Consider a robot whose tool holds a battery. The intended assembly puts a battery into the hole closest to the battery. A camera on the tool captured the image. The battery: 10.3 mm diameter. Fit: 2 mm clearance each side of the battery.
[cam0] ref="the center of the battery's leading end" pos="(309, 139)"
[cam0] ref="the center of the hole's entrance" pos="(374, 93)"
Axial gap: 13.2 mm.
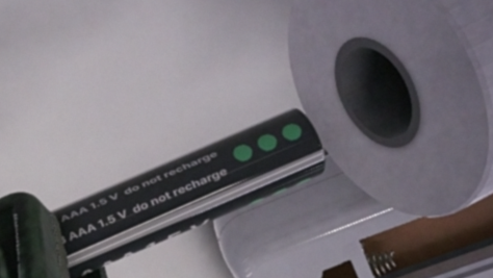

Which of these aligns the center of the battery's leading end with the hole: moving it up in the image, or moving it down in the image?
up

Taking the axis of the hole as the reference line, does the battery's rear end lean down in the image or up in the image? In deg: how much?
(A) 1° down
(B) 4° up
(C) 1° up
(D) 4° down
B

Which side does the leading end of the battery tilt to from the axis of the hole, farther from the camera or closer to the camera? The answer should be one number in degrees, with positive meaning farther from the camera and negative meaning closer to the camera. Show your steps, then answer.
If it were straight, the battery would be seen about 62° from end-on
It's seen about 71° from end-on
Its rear end leans 71 - 62 = 9° farther from the camera, so its leading end points closer to the camera
Final answer: -9

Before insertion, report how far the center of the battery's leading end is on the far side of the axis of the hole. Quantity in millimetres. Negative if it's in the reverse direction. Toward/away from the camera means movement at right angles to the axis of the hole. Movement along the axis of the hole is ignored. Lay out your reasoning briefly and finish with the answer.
Leading end at (309, 139), hole at (374, 93)
Gap along the axis ≈ 13.2 mm
Pushed straight in, it lands at (388, 99)
Its miss has a component of 9.3 px closer to the camera
Scale that way ≈ 4.31 px/mm
Offset = 9.3 / 4.31 = 2.2 mm
Final answer: -2.2
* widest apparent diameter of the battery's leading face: 74 px
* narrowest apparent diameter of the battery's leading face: 26 px
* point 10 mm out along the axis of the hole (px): (315, 123)
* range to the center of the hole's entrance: 13.1 cm
